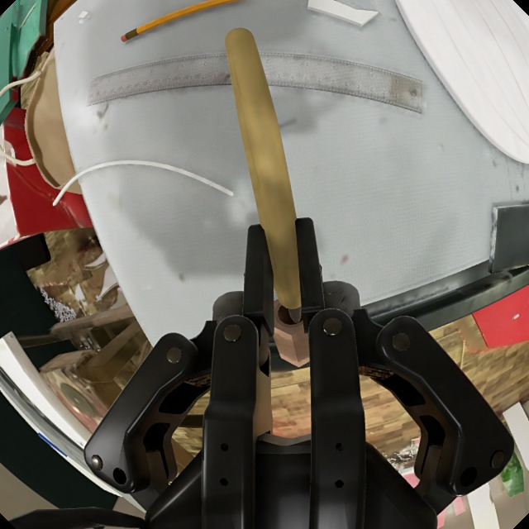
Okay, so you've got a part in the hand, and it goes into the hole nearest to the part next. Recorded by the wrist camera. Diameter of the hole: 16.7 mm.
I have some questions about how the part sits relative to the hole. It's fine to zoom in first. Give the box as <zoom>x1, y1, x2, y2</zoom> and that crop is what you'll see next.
<zoom>240, 260, 370, 390</zoom>
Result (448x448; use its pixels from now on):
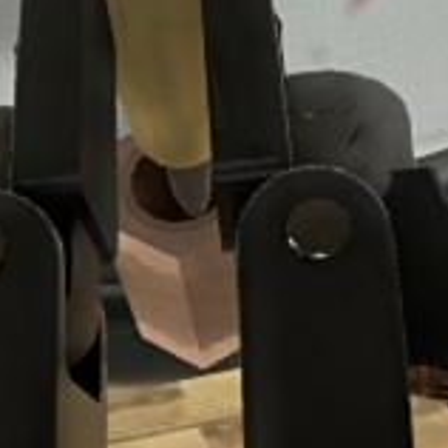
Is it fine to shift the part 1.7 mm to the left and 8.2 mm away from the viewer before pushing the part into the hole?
Not yet. Tilt the part's back end 5° toward the viewer, pivoting on its leading end. Then make that move, and slide it straight in.
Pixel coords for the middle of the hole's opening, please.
(179, 179)
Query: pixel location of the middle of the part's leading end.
(195, 207)
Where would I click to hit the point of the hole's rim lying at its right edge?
(228, 168)
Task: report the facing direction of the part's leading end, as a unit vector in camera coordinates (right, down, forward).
[0.19, 0.73, 0.65]
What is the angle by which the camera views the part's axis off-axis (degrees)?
35°
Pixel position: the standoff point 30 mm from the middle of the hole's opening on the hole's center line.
(156, 66)
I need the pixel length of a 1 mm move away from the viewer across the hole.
5.0
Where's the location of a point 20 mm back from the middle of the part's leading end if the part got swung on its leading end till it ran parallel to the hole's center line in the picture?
(182, 136)
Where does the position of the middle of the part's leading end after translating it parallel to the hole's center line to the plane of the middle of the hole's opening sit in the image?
(197, 218)
